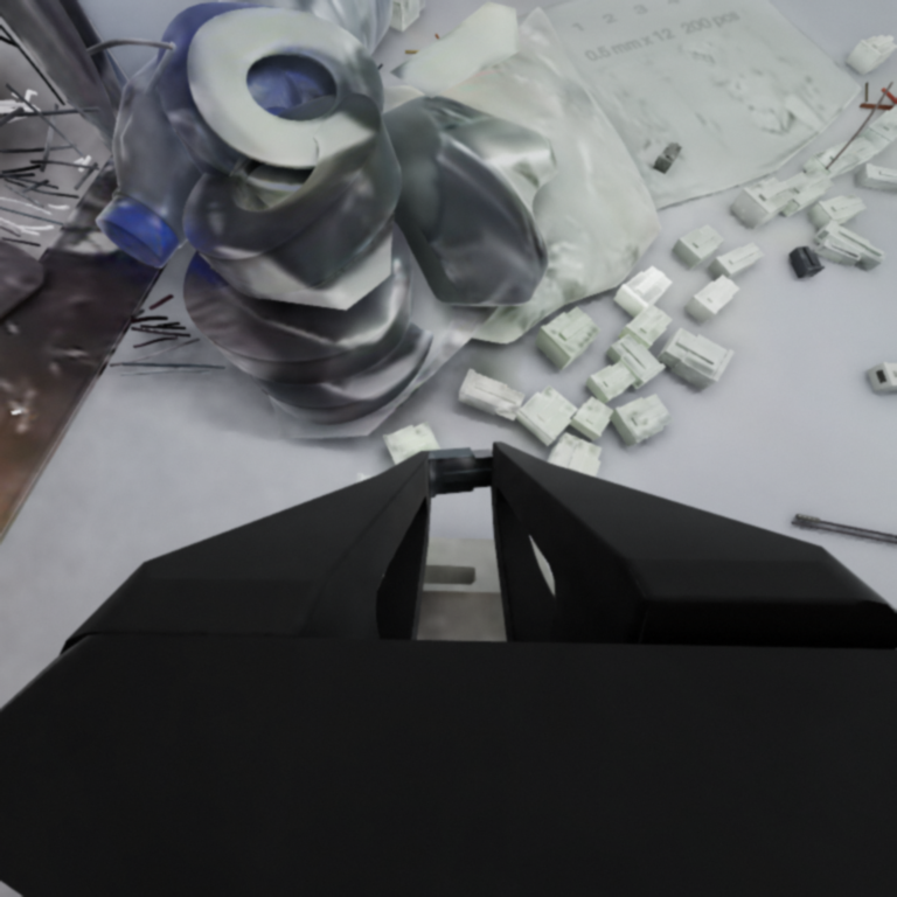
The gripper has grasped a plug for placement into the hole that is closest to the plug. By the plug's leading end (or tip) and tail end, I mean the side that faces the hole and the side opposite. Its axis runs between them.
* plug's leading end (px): [460, 489]
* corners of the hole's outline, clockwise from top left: [406, 564], [474, 566], [476, 584], [402, 582]
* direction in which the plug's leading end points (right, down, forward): [-0.01, 0.90, 0.43]
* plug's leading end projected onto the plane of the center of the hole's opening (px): [456, 574]
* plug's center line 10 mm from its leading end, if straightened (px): [461, 456]

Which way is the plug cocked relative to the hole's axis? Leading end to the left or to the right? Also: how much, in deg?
1° right

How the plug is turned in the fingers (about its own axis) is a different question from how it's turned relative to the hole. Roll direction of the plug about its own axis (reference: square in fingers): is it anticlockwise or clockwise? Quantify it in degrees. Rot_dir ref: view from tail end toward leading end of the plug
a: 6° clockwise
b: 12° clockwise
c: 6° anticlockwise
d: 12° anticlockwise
d

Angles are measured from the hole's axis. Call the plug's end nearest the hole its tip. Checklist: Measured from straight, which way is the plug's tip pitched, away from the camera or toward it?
The tip is pitched 11° away from the camera.

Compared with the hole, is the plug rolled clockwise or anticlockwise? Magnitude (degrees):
11° anticlockwise
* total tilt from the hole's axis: 11°
